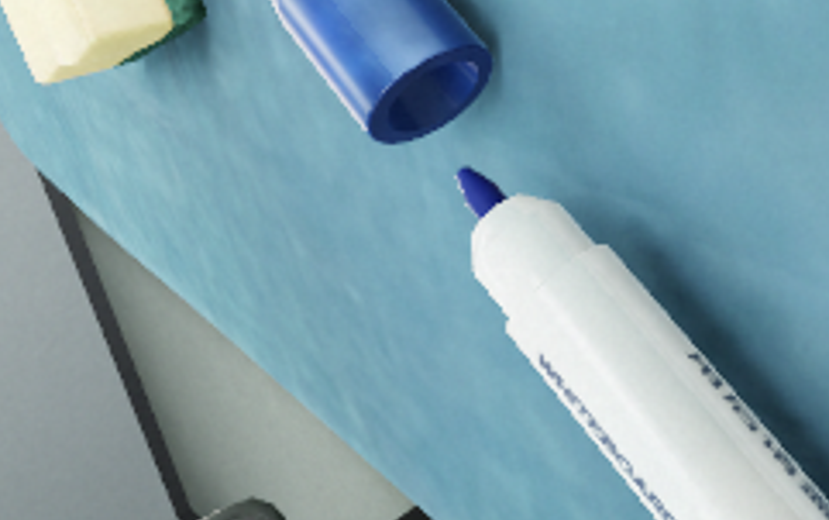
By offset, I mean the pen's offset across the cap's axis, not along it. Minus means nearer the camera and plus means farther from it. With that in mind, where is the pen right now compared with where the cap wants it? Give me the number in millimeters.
-2.0 mm
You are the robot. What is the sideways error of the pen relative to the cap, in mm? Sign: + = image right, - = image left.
-3.1 mm
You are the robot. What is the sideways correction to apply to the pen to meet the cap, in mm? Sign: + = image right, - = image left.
+3.1 mm
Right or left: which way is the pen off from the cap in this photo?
It's off to the left.
